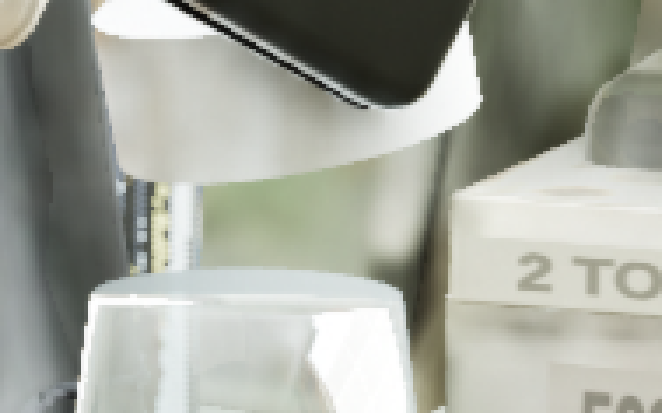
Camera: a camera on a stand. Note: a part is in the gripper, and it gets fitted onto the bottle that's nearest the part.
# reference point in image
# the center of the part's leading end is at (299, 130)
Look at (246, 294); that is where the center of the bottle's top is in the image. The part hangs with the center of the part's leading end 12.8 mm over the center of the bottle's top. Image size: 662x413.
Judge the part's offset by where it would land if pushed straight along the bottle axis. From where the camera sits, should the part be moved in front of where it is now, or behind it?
in front
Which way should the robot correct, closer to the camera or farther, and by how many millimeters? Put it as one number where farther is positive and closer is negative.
-3 mm
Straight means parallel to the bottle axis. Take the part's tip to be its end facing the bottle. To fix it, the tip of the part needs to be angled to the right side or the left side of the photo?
It needs to be angled to the left side.
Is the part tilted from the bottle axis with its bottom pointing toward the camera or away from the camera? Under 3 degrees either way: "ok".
Away
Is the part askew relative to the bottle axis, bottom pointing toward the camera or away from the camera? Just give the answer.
Away
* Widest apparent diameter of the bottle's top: 316 px
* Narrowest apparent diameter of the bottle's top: 56 px
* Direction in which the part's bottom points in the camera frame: [0.17, 0.97, 0.17]
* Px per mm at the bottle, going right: 12.5
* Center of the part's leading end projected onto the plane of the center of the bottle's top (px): (298, 287)
